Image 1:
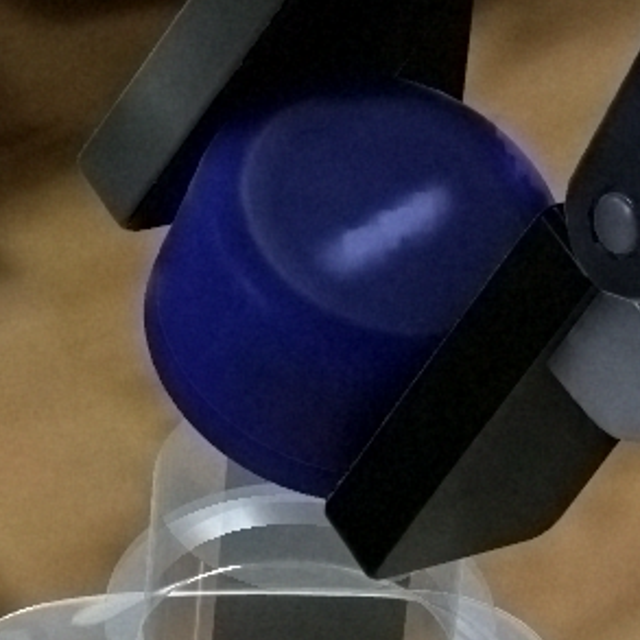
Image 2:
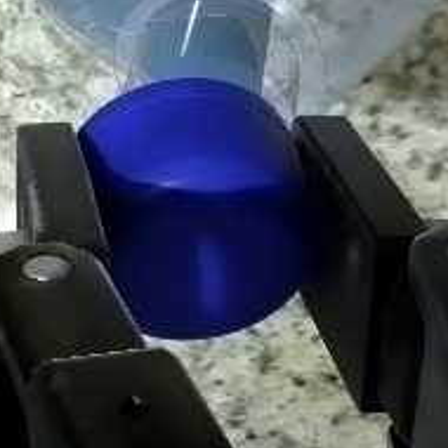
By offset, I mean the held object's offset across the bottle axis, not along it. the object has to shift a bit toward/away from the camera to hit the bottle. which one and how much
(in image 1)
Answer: toward, 3.4 mm
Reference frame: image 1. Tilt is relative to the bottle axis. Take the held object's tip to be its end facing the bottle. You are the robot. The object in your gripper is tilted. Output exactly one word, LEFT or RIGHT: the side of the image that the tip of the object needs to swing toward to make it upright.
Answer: RIGHT
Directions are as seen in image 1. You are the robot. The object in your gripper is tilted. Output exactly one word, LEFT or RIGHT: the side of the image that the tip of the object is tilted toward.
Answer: LEFT
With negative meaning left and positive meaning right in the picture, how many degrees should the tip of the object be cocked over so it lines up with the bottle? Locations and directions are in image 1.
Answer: 12°
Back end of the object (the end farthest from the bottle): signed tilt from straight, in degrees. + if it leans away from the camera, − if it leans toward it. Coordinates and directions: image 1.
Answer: -10°
